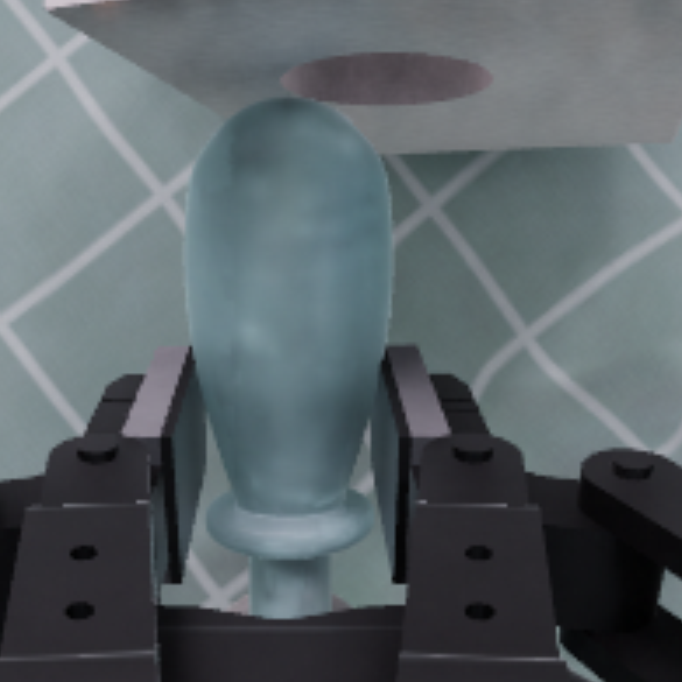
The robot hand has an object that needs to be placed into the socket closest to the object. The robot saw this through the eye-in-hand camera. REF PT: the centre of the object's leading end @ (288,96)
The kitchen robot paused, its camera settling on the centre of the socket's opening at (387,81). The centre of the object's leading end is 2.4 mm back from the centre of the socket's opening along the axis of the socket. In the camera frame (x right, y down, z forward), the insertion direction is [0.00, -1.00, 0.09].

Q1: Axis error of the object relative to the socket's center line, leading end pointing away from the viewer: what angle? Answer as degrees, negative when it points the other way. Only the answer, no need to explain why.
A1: -9

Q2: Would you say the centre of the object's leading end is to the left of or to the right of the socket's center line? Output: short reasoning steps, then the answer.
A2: Leading end at (288,96), socket at (387,81)
Gap along the axis ≈ 2.4 mm
Pushed straight in, it lands at (288,80)
Its miss has a component of 98.3 px to the left
Scale that way ≈ 6.58 px/mm
Offset = 98.3 / 6.58 = 14.9 mm
Answer: Left
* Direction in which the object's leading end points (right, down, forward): [0.00, -1.00, -0.06]
